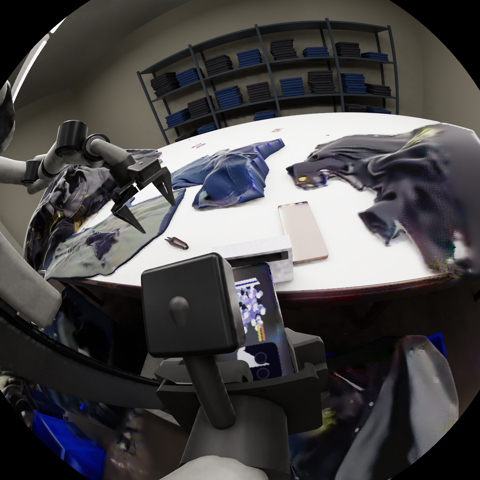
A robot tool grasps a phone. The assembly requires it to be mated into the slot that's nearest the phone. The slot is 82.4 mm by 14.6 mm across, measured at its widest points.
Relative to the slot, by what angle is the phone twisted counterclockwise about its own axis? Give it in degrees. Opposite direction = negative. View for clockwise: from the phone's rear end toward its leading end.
0

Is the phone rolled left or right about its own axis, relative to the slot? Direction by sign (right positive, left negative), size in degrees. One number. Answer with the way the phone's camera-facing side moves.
0

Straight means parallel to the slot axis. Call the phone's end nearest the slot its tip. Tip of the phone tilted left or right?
Left

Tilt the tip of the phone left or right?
Right

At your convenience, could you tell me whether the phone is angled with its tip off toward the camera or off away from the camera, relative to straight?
Away

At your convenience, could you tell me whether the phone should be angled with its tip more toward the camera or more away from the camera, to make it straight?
Toward

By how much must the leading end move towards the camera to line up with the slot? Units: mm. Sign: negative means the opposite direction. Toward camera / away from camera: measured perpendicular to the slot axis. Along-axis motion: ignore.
10.2

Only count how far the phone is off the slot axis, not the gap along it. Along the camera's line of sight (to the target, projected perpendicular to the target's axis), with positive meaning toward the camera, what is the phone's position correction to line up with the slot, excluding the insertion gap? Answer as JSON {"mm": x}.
{"mm": 10.2}

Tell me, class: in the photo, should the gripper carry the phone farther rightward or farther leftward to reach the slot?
It should carry it farther rightward.

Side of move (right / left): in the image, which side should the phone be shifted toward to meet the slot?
Right
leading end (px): [241, 268]
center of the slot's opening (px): [251, 260]
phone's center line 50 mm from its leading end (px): [245, 299]
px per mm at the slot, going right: 0.7
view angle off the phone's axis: 49 deg
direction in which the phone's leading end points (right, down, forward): [-0.08, -0.65, 0.76]
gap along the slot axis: 6.3 mm
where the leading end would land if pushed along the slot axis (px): [241, 265]
